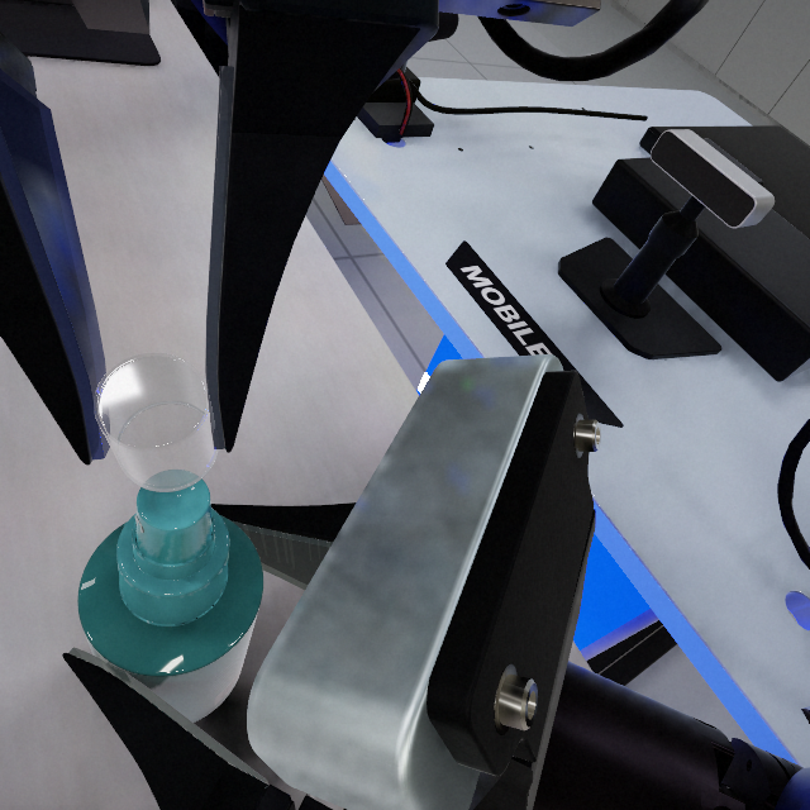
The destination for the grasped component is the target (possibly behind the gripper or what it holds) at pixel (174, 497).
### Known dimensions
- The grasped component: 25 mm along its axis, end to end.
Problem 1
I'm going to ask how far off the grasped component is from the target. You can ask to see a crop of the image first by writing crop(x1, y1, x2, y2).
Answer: crop(80, 290, 360, 570)
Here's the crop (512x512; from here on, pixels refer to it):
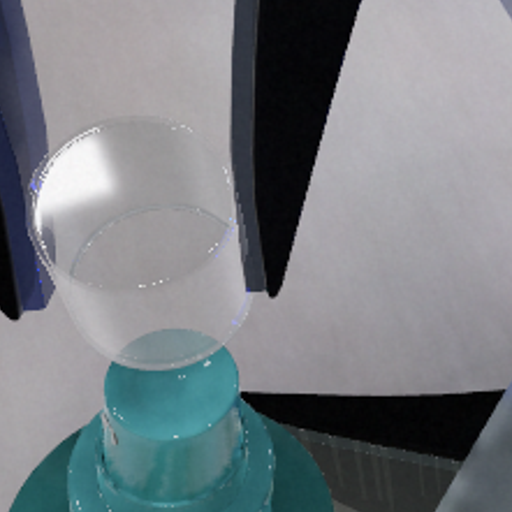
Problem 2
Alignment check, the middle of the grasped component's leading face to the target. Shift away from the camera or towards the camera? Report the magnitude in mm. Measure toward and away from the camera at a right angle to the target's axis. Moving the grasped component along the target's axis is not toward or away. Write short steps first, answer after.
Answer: Lower end at (163, 285), target at (172, 380)
Gap along the axis ≈ 3.1 mm
Pushed straight on, it lands at (163, 299)
Its miss has a component of 81.0 px away from the camera
Scale that way ≈ 7.38 px/mm
Offset = 81.0 / 7.38 = 11.0 mm
So: towards, 11.0 mm
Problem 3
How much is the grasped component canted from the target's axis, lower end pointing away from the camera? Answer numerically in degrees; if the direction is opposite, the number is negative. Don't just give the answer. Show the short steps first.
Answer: If it were straight, the grasped component would be seen about 34° from end-on
It's seen about 20° from end-on
Its top leans 34 - 20 = 14° towards the camera, so its lower end points away from the camera
So: +14
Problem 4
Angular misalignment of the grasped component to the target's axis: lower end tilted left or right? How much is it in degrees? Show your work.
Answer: Lower end at (163, 285)
20 mm back along its center line: (140, 219)
If it were straight, that would be at (162, 177)
The difference has a component of 22.2 px left
At about 10.55 px/mm, that's 22.2 / 10.55 = 2.1 mm
Its top leans asin(2.1 / 20) = 6° that way, so its lower end points right
So: right, 6 degrees
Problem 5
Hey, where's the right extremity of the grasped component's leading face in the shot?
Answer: (255, 279)
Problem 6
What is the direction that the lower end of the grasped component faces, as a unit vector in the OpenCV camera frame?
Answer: [-0.24, 0.39, 0.89]
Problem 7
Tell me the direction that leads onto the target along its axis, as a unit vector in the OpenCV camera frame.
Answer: [-0.29, 0.61, 0.74]
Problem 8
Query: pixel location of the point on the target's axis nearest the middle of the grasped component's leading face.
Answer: (172, 366)
